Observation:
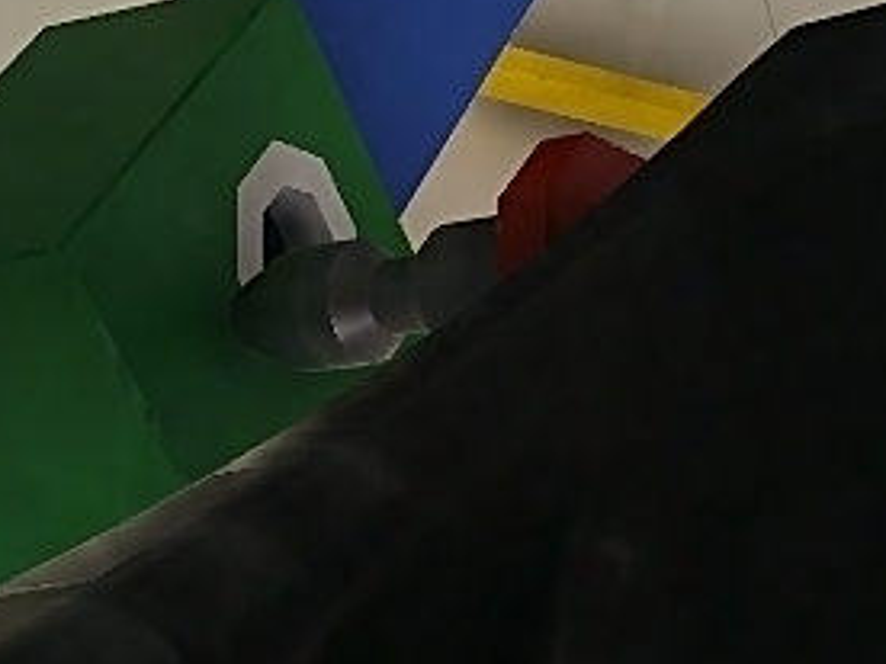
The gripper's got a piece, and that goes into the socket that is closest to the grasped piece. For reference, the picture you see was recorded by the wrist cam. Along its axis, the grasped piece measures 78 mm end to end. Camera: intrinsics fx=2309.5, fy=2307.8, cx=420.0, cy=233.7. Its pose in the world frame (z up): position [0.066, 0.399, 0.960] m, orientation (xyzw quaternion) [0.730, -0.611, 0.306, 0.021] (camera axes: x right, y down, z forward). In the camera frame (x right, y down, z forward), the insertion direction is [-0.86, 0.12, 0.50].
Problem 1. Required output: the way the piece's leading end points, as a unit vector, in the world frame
[0.08, 0.43, -0.90]

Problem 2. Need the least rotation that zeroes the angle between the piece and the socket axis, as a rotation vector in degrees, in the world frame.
[6, 2, 1]

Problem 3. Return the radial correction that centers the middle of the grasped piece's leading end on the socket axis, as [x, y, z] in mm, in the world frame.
[5.8, -4.3, -2.4]

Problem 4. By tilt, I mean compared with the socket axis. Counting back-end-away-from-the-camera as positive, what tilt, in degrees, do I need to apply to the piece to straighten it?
6 degrees

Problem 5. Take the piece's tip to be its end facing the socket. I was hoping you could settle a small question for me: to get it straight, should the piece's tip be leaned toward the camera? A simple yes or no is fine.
Yes

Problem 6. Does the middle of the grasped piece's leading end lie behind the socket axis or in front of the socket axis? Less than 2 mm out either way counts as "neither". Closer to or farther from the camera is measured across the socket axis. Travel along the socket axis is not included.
in front

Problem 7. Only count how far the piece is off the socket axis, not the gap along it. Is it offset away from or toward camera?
Toward
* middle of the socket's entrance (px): (297, 252)
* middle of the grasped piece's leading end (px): (248, 317)
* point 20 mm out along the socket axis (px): (648, 201)
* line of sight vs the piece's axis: 49 degrees
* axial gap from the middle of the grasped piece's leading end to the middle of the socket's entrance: 0.0012 m
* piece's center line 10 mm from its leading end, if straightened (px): (424, 295)
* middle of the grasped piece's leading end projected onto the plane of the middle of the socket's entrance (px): (228, 320)
